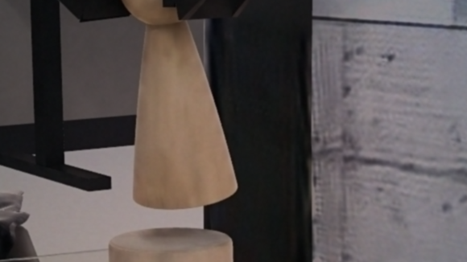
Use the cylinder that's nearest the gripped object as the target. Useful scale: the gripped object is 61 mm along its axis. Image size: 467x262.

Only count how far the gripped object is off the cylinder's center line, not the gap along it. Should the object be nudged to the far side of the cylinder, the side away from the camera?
No
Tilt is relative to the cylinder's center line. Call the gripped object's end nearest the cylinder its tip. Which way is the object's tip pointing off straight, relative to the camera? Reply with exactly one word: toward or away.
away
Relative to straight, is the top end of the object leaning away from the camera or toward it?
It leans 8 degrees toward the camera.
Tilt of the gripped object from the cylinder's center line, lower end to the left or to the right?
Right
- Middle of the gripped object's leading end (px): (185, 192)
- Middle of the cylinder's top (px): (170, 237)
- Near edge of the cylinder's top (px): (170, 250)
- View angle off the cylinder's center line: 79 deg
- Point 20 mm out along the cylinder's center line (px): (168, 152)
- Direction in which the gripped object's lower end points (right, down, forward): [0.11, 0.95, 0.29]
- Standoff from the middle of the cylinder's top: 9.5 mm
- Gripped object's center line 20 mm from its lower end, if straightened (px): (183, 108)
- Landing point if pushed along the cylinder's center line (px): (186, 231)
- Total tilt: 10 deg
